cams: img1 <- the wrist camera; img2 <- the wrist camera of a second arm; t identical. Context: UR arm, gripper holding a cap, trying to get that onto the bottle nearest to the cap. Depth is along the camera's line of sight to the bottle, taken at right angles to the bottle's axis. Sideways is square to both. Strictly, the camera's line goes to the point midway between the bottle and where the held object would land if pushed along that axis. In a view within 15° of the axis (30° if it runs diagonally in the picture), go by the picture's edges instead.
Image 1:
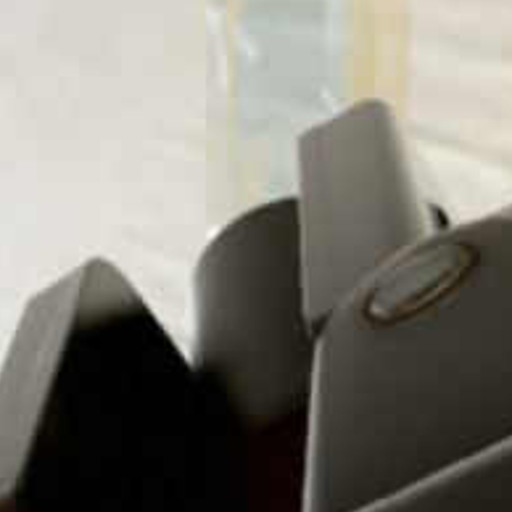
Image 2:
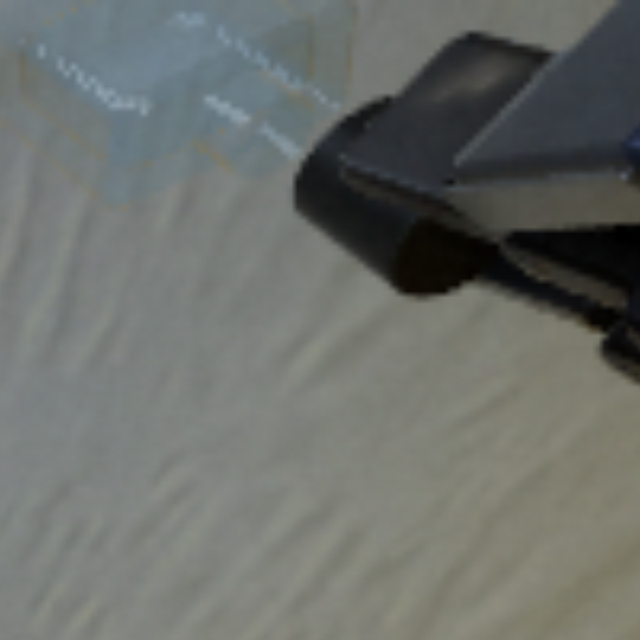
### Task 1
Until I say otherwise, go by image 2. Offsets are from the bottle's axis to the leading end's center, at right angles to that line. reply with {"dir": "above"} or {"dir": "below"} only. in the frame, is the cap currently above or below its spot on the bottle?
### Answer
{"dir": "above"}

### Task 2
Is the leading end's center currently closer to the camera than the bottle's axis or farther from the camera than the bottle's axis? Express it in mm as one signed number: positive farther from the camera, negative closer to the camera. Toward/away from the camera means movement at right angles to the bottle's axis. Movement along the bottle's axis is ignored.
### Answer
0

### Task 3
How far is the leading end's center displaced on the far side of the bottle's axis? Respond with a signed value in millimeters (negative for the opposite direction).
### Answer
0

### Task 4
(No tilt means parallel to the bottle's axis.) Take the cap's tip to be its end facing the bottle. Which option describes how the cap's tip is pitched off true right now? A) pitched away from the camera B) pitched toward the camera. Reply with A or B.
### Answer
B

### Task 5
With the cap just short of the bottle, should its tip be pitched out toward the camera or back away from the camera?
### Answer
Back away from the camera
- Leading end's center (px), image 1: (307, 303)
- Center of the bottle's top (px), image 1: (316, 224)
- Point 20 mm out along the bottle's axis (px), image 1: (333, 339)
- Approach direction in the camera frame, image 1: [-0.08, -0.53, 0.84]
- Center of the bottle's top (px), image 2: (272, 138)
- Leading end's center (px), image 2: (363, 160)
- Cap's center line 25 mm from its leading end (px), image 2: (456, 228)
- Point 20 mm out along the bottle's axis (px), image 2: (340, 184)
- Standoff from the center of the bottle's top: 19 mm
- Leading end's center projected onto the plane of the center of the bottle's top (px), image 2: (295, 115)
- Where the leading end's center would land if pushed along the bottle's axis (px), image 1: (293, 194)
